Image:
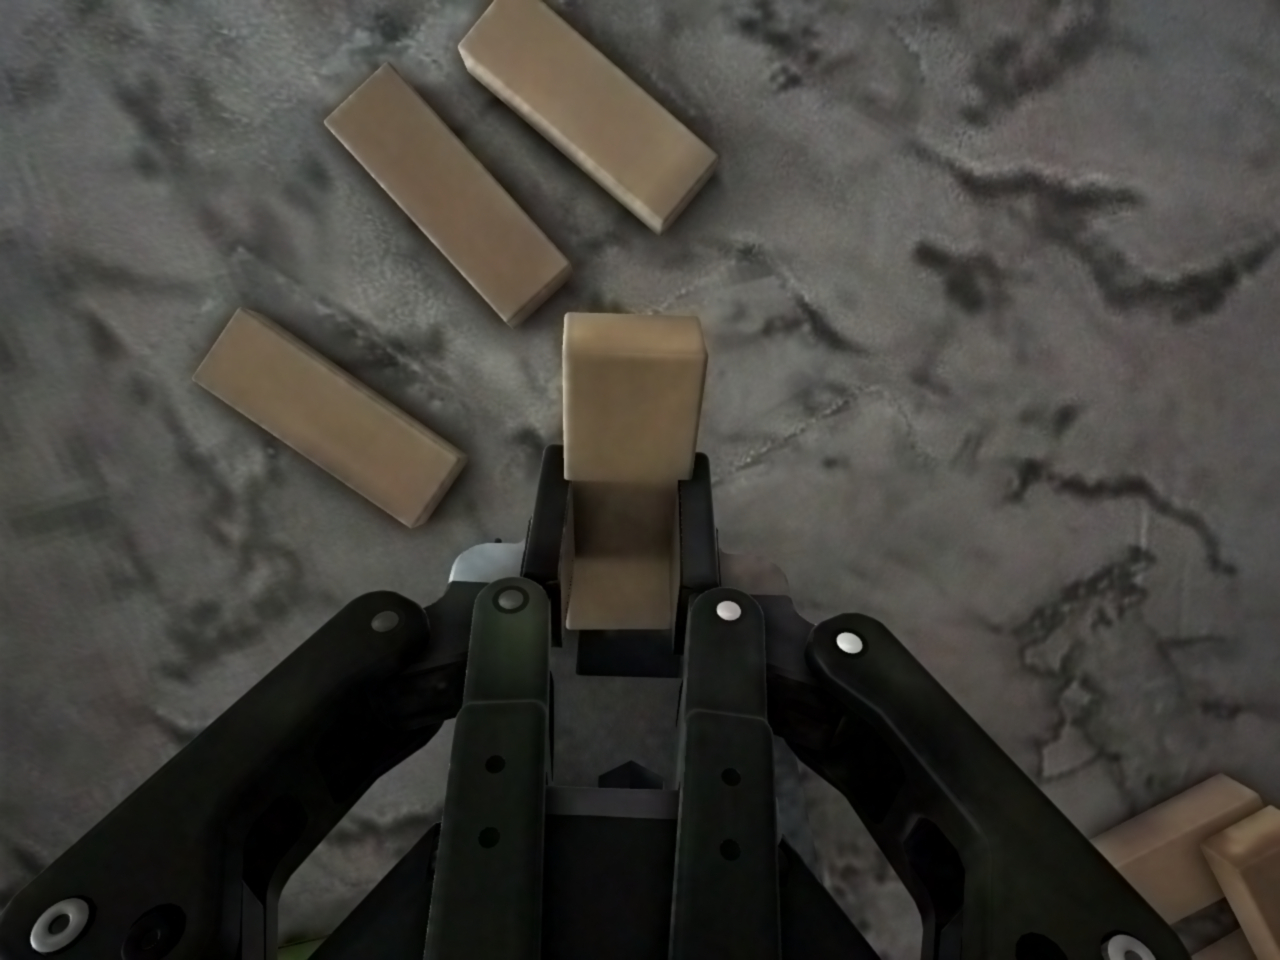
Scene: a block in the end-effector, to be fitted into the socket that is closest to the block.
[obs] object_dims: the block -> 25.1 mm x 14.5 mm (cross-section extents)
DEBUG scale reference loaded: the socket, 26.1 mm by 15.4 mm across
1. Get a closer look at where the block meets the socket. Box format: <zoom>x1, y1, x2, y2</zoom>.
<zoom>250, 250, 880, 880</zoom>
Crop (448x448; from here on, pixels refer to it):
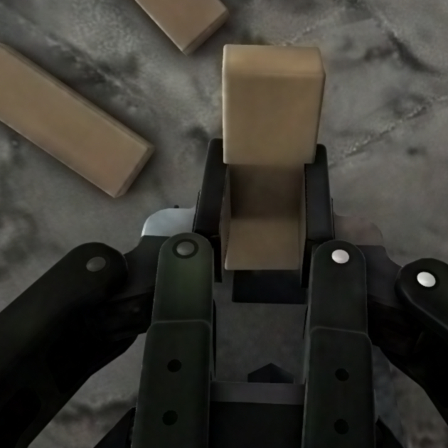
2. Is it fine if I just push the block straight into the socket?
No. Swing the block's rear end 6° to the far side, pivoting on its leading end. Twist it 3° clockwise, as seen from its rear end. Shift the block 4 mm right and 7 mm to the near side. Then slide it straight in.
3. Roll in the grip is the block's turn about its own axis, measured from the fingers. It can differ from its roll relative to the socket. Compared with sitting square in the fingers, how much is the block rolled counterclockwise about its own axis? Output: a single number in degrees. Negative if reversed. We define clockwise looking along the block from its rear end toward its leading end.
+4
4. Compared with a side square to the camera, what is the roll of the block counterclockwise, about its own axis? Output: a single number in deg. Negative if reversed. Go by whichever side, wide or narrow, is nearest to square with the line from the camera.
+4
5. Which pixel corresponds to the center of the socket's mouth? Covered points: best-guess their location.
(271, 285)
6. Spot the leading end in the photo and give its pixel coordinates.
(262, 253)
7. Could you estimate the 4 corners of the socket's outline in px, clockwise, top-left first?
(234, 267), (308, 270), (310, 304), (231, 302)
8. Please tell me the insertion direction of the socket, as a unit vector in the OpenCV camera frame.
[-0.05, 0.82, 0.56]
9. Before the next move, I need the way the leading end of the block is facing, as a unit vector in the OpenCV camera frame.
[-0.06, 0.76, 0.65]
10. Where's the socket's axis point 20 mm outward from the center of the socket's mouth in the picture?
(274, 242)
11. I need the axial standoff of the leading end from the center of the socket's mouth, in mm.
8
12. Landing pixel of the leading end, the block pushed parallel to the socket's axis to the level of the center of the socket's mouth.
(261, 269)
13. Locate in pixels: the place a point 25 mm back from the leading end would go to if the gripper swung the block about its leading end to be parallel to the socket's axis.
(264, 196)
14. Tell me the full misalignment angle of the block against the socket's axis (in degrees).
6
